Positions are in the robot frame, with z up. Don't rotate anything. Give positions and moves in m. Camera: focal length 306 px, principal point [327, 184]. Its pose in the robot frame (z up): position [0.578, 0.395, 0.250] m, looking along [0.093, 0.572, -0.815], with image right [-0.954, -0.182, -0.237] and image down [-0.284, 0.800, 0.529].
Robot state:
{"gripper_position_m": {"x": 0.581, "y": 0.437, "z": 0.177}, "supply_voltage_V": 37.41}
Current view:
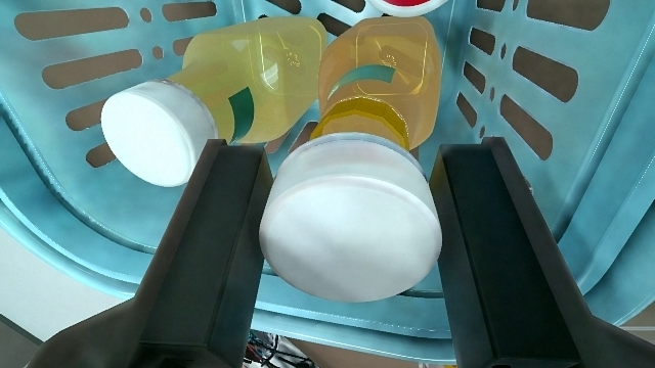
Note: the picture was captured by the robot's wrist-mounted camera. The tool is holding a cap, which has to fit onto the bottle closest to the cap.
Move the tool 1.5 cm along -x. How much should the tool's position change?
{"x": -0.015, "y": 0.000, "z": 0.000}
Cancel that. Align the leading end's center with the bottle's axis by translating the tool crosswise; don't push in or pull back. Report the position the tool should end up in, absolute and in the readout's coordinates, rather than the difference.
{"x": 0.583, "y": 0.439, "z": 0.177}
